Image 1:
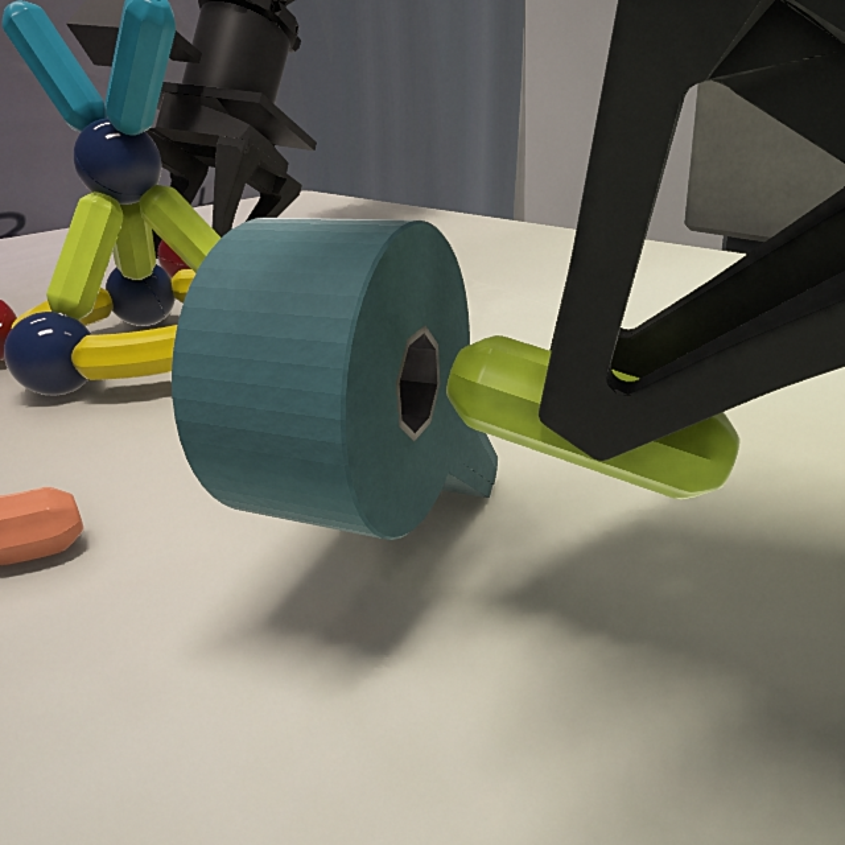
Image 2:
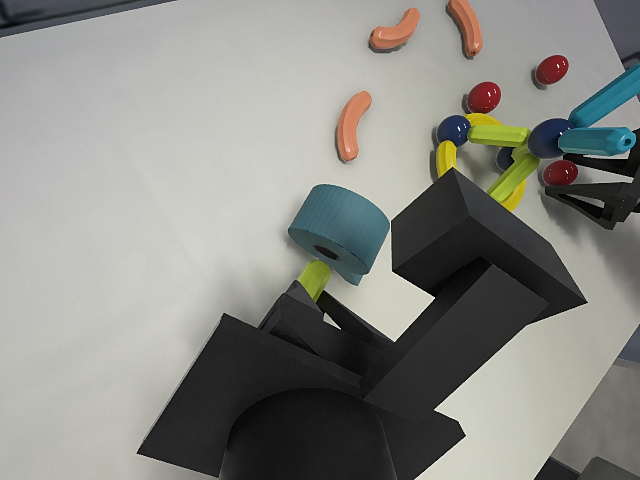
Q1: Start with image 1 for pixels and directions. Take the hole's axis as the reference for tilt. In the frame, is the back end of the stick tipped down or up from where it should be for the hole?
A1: down
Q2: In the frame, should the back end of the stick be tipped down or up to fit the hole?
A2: up
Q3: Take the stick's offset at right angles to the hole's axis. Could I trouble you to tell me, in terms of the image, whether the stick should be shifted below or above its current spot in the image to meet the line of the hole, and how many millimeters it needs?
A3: Below, 3.1 mm
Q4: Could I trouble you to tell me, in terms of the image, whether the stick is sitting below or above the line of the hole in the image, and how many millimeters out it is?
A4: Above, 3.1 mm
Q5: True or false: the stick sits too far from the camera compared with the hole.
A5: False
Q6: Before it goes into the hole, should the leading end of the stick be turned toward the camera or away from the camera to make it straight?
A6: away
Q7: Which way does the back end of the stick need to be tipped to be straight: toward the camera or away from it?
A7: The back end needs to be tipped toward the camera.
